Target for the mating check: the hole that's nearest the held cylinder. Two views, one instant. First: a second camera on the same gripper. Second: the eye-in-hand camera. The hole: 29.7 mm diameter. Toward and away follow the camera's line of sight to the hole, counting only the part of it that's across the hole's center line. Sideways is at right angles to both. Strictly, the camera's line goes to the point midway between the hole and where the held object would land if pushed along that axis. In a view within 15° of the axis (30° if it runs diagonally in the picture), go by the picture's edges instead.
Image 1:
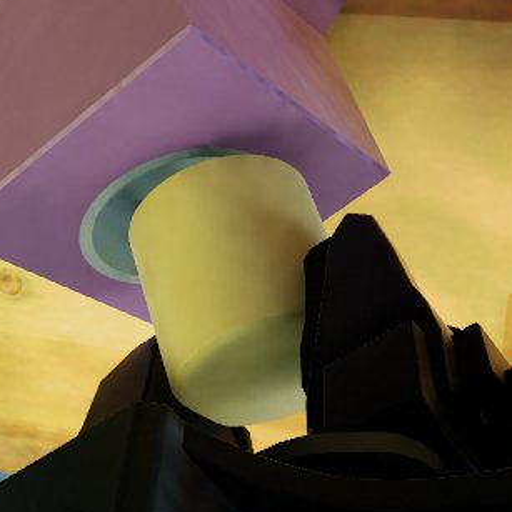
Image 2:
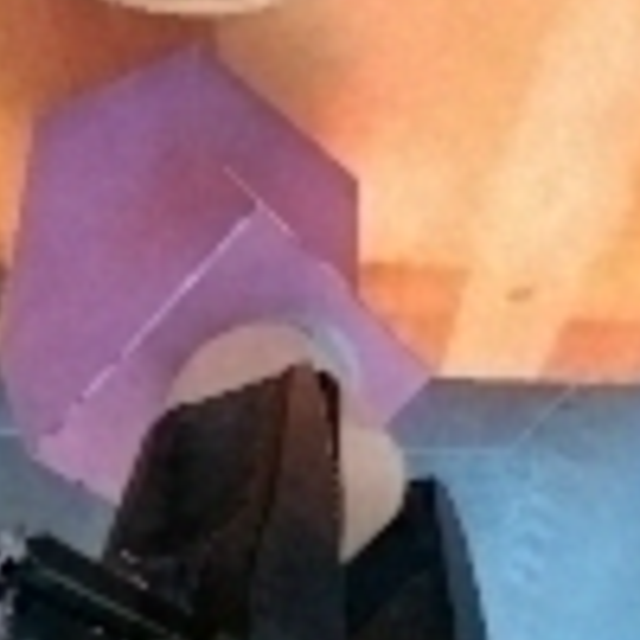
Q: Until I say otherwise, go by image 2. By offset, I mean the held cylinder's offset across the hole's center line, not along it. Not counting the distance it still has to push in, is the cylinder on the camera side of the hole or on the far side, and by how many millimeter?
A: On the camera side, 6.3 mm.
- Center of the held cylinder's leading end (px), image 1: (219, 218)
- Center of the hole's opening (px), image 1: (182, 220)
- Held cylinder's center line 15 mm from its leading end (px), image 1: (246, 295)
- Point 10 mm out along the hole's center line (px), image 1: (199, 269)
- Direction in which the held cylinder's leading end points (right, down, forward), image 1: [-0.23, -0.77, 0.60]
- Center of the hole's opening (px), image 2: (272, 401)
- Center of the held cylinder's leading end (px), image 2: (252, 401)
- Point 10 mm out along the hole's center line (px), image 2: (294, 431)
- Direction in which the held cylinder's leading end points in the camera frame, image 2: [-0.41, -0.56, 0.72]
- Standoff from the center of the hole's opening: 5.0 mm
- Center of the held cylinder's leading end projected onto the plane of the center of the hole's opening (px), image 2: (242, 386)
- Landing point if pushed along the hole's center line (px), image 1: (210, 194)
